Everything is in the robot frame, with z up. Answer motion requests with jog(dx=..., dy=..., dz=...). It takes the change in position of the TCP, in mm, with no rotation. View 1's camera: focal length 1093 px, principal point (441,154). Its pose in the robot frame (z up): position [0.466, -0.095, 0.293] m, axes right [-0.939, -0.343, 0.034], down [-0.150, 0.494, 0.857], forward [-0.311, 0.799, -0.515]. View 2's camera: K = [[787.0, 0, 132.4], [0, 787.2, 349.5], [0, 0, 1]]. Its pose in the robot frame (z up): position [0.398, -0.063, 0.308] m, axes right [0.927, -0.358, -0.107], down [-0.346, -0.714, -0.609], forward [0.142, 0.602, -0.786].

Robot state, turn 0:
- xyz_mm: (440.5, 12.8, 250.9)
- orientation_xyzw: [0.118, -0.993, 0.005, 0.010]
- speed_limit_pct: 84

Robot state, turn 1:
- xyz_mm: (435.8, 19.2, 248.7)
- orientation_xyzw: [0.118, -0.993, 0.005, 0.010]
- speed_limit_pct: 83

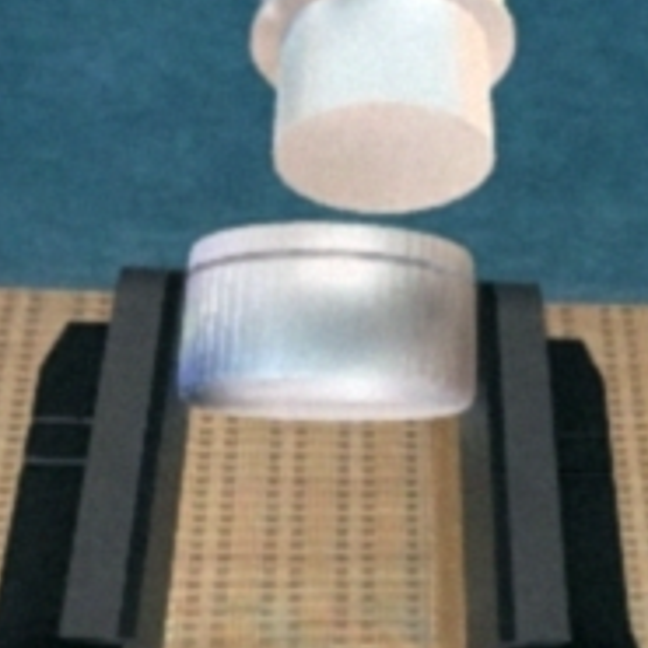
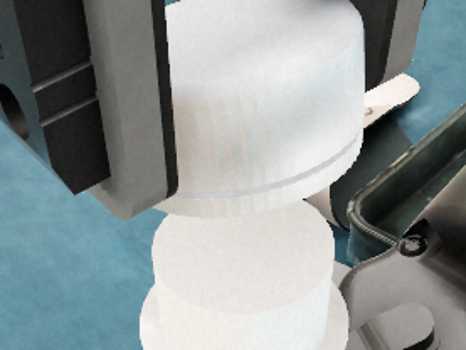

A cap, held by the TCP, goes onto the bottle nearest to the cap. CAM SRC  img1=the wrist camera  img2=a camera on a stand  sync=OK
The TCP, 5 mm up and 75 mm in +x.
jog(dx=75.0, dy=0.0, dz=5.0)
